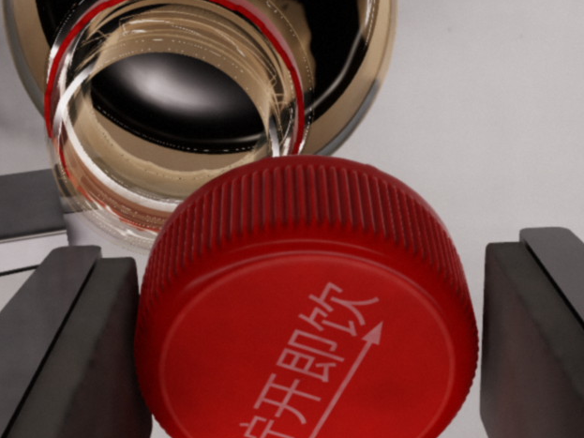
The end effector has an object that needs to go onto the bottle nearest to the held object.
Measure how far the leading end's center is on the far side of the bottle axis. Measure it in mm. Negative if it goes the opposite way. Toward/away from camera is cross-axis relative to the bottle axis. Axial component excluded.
6
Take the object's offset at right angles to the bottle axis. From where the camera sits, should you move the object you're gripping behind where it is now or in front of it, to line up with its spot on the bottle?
In front
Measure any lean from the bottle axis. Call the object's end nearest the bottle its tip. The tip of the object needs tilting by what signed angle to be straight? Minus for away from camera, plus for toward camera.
-6°
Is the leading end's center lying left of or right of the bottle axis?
right
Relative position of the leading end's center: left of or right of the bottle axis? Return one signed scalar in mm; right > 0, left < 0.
15
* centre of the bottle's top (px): (165, 154)
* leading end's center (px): (302, 292)
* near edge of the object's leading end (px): (323, 151)
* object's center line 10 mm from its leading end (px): (306, 359)
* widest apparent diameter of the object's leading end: 314 px
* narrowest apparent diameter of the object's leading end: 257 px
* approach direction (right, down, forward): [-0.01, -0.49, 0.87]
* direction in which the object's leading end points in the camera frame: [-0.01, -0.58, 0.81]
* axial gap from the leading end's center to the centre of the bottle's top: 17 mm
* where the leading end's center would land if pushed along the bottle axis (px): (298, 216)
